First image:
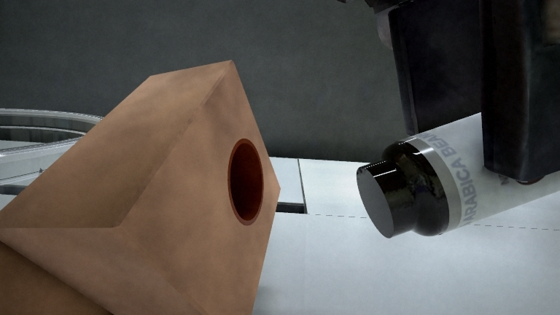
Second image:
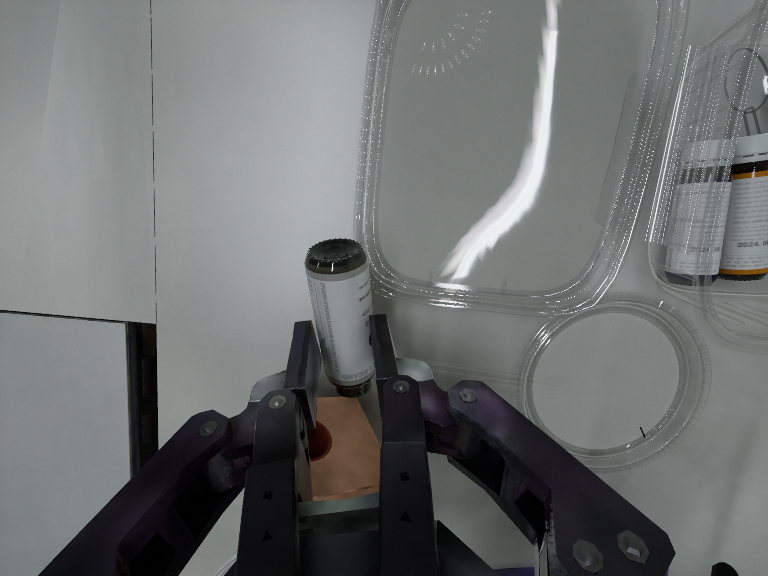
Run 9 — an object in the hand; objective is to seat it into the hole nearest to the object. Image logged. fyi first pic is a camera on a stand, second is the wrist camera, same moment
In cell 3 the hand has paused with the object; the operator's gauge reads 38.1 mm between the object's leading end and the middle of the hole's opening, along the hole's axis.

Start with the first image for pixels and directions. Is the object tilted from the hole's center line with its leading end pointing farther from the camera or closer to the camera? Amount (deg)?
closer, 19°
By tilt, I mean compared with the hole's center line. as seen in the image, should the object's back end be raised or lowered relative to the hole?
it should be lowered.
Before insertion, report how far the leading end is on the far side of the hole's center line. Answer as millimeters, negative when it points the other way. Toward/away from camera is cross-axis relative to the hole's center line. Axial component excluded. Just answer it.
-11
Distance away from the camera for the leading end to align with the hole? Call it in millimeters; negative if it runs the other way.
+11
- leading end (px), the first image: [373, 201]
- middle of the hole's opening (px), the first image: [248, 181]
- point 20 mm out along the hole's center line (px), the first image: [308, 178]
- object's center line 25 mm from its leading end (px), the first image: [465, 168]
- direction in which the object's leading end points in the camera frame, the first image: [-0.95, 0.32, -0.05]
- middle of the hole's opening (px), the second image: [305, 437]
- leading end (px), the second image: [353, 382]
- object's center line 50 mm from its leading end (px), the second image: [341, 294]
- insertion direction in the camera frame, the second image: [-0.34, 0.87, 0.37]
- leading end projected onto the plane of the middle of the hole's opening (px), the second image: [330, 440]
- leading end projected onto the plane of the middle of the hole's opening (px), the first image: [233, 205]
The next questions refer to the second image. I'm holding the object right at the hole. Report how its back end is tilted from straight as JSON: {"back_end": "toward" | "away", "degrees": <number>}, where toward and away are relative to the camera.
{"back_end": "toward", "degrees": 12}
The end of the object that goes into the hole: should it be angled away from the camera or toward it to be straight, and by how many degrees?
Toward the camera, 12°
